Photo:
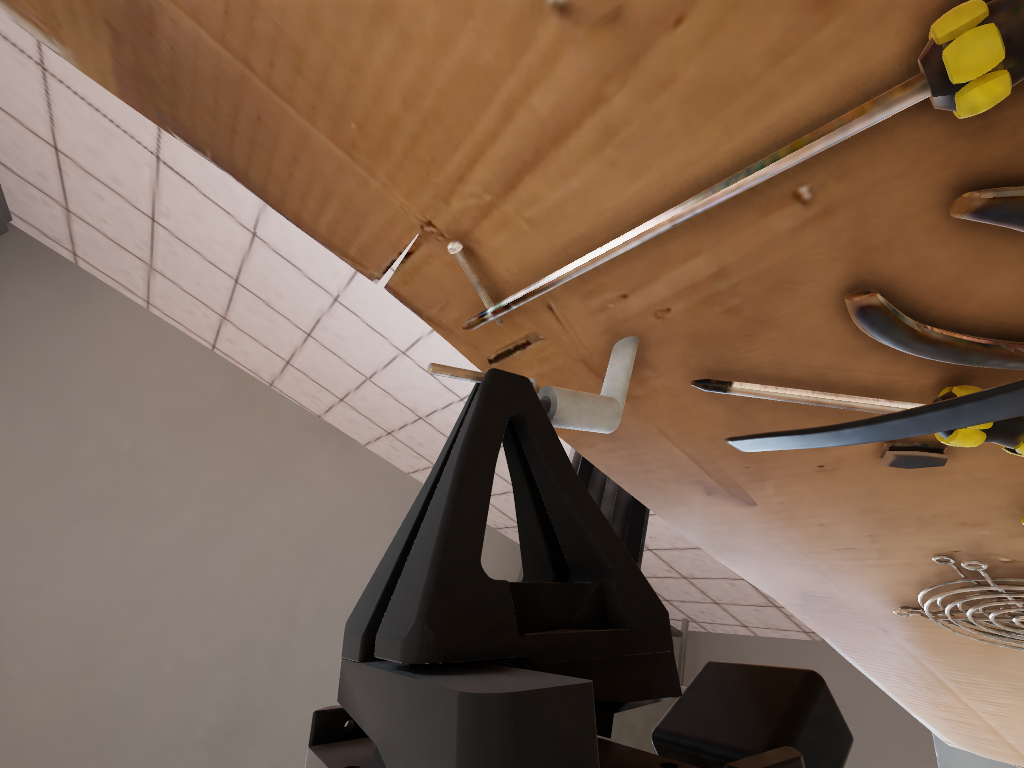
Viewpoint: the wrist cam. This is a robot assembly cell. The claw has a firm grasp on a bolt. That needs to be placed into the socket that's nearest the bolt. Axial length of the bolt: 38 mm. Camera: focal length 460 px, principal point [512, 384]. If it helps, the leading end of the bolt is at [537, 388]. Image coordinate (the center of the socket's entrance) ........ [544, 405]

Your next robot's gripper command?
Shift the bolt 5.0 mm toward the bottom of the picture and 2.8 mm nearer to the camera. Then guide it straight in.
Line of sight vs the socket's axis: 53.8°
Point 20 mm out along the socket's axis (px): [490, 397]
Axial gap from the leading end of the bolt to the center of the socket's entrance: 1.9 mm
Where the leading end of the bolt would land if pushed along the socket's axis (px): [542, 389]
